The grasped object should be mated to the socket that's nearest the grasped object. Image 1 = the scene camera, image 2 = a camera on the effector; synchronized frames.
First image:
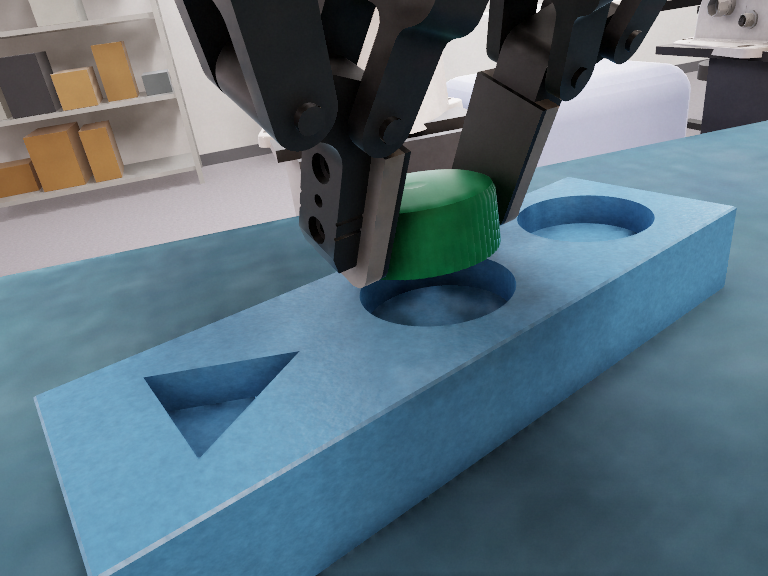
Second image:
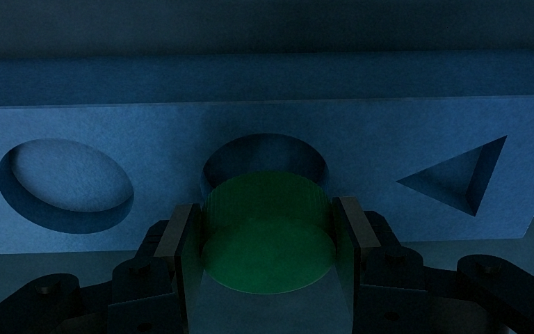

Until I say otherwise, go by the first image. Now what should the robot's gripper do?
Swing the grasped object's back end 2° right and 4° toward the camera, pivoting on its leading end. Shift the grasped object 3 mm right and 3 mm toward the camera. Then slide it straight in.
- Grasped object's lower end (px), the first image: (422, 249)
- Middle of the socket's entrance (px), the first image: (436, 286)
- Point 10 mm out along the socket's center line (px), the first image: (433, 252)
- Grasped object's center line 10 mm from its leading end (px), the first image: (417, 214)
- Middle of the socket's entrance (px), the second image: (265, 184)
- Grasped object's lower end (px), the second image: (266, 215)
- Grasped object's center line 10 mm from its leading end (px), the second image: (268, 241)
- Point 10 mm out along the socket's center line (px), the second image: (266, 206)
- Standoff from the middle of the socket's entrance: 10 mm
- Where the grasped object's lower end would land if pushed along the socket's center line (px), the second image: (265, 194)
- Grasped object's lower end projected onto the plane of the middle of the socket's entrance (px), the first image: (426, 281)
